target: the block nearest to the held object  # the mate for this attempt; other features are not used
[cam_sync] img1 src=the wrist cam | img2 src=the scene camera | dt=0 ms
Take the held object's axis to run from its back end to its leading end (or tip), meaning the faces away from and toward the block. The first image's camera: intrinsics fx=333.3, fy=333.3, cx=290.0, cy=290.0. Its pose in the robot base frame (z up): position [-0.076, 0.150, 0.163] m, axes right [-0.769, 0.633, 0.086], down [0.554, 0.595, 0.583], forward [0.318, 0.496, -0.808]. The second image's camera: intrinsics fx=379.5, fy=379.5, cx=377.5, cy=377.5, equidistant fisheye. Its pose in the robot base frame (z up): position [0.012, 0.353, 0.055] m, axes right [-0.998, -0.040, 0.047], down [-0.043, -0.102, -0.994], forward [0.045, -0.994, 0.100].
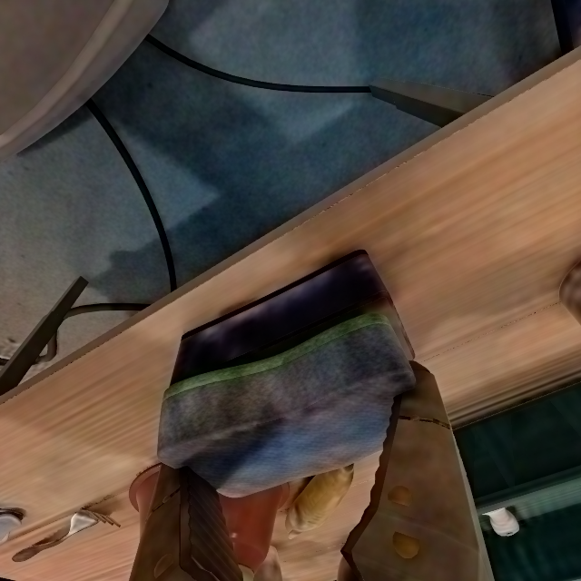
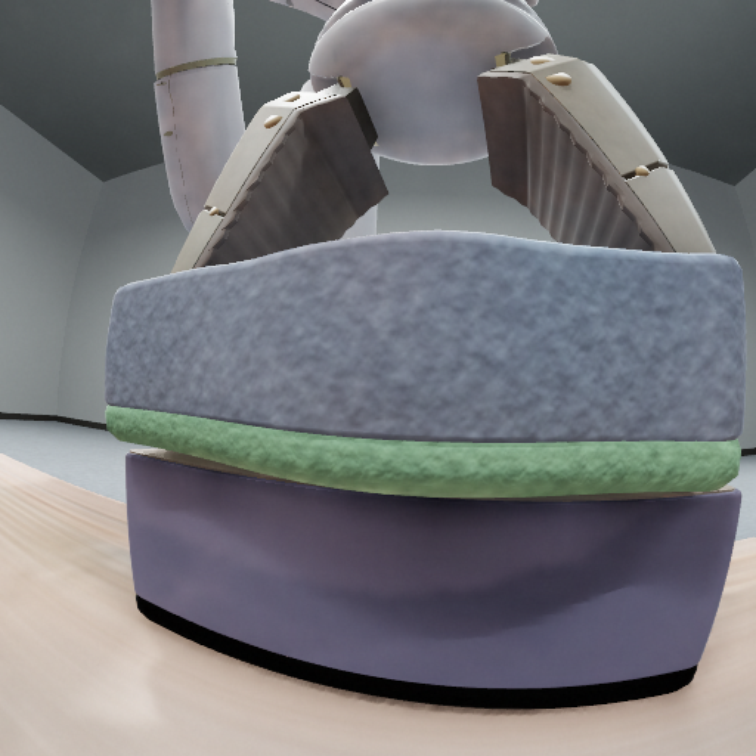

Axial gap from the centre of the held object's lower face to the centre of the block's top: 6.2 mm
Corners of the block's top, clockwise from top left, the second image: (117,449), (248,442), (636,460), (755,489)
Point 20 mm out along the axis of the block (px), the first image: (297,406)

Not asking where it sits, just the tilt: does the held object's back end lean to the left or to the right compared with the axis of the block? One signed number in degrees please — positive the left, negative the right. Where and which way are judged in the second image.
0
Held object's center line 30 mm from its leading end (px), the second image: (417,304)
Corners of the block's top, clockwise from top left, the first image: (164,388), (387,289), (418,361), (224,436)

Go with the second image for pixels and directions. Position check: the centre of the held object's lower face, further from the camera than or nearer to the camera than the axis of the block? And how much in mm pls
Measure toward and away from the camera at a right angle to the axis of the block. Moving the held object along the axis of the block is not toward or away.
Nearer, 2.3 mm
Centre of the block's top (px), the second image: (419,470)

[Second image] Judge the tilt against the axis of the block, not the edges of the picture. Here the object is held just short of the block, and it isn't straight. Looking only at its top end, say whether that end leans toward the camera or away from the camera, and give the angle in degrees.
Toward the camera, 6°

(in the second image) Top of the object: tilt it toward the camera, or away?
Away
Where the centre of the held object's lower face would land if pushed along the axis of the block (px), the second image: (412,471)
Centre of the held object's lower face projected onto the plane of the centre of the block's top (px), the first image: (293,378)

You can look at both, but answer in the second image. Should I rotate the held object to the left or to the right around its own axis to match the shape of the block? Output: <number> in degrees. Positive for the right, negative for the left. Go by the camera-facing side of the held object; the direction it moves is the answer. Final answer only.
+6

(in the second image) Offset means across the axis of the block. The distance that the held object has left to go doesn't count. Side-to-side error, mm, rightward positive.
-1.5 mm
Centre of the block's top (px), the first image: (293,374)
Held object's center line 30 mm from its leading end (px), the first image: (304,442)
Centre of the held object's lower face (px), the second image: (414,443)
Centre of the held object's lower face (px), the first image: (294,387)
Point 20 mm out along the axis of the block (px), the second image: (423,381)

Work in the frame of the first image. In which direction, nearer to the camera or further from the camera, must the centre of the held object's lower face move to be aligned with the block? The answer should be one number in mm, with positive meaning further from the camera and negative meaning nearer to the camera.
-2.8

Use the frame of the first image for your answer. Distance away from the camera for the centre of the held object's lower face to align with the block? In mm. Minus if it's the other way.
-2.8

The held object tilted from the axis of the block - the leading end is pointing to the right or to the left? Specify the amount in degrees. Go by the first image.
Left, 3°

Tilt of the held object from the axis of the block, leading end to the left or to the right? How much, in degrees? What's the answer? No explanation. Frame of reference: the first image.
Left, 3°
